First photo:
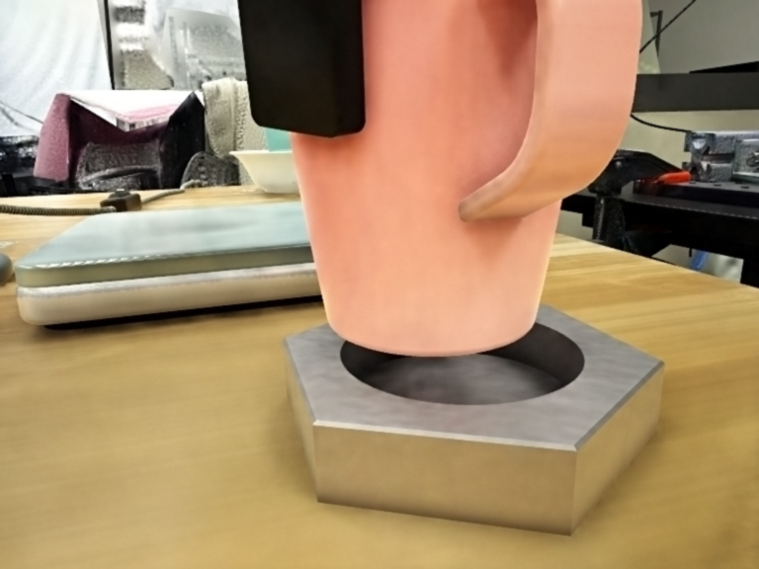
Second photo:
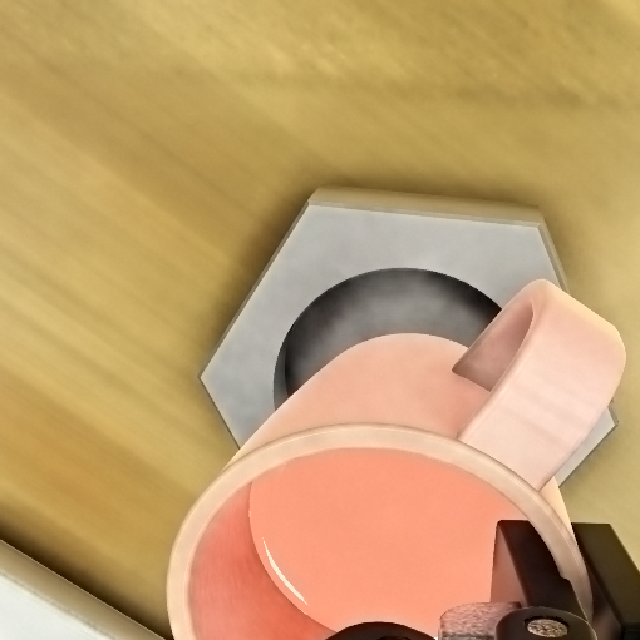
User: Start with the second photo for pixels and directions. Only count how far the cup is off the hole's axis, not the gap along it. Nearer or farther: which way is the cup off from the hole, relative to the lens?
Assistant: Farther

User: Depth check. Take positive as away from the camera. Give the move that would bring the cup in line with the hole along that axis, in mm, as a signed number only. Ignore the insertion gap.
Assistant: -5.9

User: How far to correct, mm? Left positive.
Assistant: 3.5 mm

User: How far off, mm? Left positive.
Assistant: -3.5 mm
